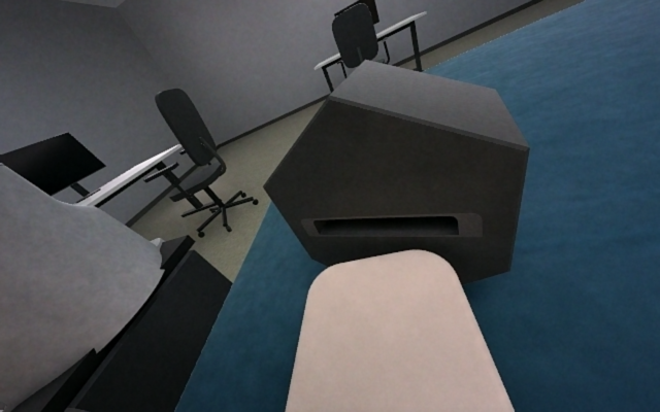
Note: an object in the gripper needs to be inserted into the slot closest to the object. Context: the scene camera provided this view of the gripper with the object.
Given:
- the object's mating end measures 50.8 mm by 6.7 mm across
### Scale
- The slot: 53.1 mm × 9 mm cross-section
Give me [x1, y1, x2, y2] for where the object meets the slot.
[250, 142, 520, 412]
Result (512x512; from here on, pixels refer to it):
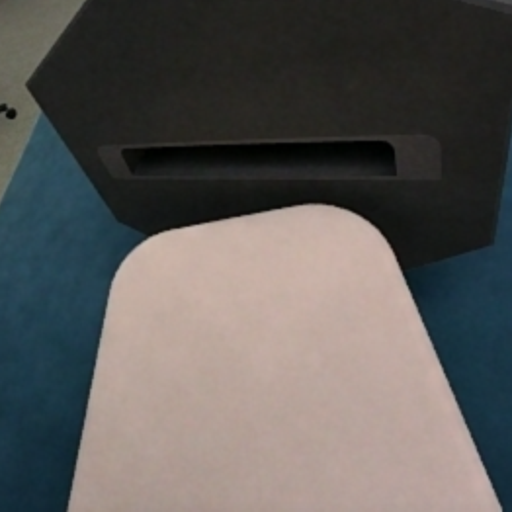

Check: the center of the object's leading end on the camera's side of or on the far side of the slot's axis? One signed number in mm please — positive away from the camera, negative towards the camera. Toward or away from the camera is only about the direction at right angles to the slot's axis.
11

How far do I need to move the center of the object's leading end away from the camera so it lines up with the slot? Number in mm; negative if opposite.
-11

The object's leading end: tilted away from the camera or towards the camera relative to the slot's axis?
Away

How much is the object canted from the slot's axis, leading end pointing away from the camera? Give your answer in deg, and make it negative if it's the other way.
7.5

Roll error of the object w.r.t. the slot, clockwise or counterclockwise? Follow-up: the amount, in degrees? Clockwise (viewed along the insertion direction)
2.4° counterclockwise

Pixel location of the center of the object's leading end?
(234, 224)

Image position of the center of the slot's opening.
(239, 160)

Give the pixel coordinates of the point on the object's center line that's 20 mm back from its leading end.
(241, 322)

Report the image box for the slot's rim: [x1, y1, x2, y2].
[117, 137, 396, 176]

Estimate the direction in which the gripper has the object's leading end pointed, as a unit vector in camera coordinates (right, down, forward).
[0.10, -0.60, 0.79]

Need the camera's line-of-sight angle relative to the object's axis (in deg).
51.0

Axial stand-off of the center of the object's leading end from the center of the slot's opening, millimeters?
7 mm

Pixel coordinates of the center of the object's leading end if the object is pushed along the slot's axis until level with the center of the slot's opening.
(241, 196)

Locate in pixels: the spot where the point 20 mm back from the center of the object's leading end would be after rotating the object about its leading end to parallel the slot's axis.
(211, 322)
